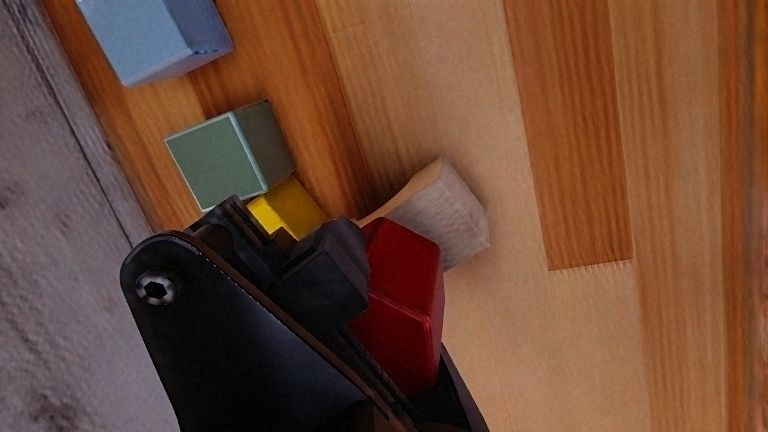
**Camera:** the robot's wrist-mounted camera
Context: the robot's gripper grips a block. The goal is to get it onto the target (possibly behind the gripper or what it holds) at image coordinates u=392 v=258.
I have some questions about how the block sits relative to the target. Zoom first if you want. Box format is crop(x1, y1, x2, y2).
crop(210, 20, 580, 390)
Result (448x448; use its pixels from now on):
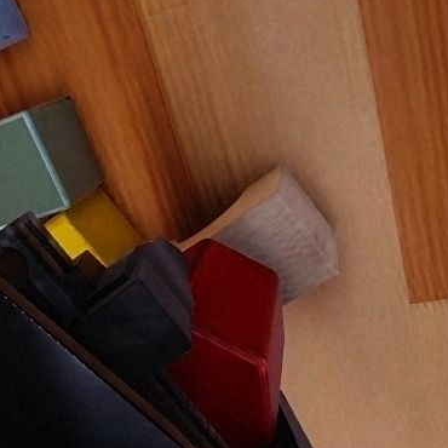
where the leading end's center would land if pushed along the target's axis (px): [218, 294]
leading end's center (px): [214, 307]
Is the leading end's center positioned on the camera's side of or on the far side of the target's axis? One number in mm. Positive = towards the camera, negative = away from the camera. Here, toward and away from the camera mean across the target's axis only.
-1.9
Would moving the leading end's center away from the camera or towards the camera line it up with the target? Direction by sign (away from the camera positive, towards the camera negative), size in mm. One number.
-1.9
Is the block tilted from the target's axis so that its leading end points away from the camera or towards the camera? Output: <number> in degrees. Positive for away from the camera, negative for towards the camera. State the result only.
1
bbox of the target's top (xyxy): [113, 190, 340, 370]
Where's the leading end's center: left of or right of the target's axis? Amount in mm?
0.0 mm
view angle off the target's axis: 30°
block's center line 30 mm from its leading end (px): [191, 372]
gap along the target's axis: 7.7 mm
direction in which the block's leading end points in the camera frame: [0.18, -0.37, 0.91]
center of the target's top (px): [220, 288]
